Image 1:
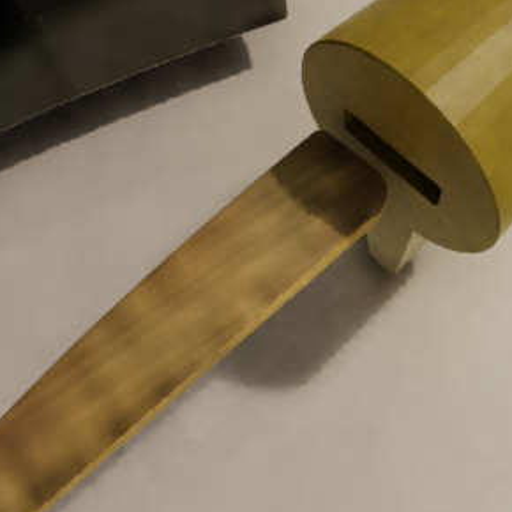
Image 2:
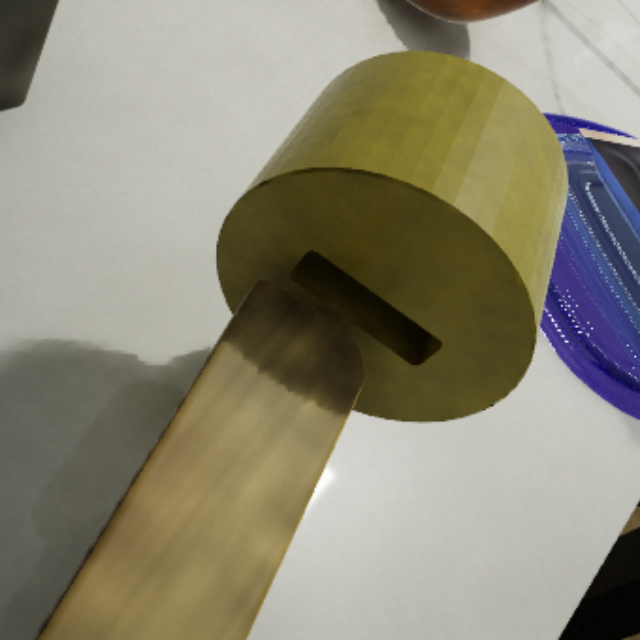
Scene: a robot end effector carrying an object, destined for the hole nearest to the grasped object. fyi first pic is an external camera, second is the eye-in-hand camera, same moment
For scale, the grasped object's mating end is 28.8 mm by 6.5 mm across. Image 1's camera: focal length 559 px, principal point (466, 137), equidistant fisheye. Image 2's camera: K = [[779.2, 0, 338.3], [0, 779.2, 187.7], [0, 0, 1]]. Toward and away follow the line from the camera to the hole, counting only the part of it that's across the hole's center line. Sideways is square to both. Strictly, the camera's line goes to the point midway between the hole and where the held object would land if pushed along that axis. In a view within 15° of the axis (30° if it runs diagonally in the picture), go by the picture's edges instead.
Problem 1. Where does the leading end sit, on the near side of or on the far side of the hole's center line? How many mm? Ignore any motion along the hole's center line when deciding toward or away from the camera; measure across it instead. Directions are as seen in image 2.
far side, 6.1 mm

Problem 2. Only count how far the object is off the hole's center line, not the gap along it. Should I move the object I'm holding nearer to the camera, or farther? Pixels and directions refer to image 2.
I should move it nearer.

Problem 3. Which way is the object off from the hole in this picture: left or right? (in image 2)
left

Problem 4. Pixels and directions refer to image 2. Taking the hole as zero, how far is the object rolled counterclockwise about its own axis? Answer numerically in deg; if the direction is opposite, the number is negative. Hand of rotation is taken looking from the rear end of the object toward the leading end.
-1

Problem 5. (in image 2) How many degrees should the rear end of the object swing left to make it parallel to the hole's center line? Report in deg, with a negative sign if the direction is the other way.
-1

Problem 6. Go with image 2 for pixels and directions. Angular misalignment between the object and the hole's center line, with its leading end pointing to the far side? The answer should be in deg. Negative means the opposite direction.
3
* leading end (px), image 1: (363, 162)
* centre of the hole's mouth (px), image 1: (389, 156)
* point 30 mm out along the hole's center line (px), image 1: (301, 237)
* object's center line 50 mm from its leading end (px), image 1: (214, 285)
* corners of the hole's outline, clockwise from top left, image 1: (343, 105), (442, 189), (437, 207), (343, 128)
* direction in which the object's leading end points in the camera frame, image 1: [0.64, -0.56, 0.52]
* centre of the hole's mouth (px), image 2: (365, 309)
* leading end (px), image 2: (317, 318)
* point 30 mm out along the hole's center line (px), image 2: (310, 427)
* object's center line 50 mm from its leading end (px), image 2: (198, 527)
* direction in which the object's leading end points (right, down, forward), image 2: [0.34, -0.51, 0.79]
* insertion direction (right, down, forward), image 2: [0.34, -0.56, 0.76]
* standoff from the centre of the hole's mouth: 2.7 mm
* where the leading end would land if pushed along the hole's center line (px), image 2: (322, 309)
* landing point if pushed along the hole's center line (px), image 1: (371, 155)
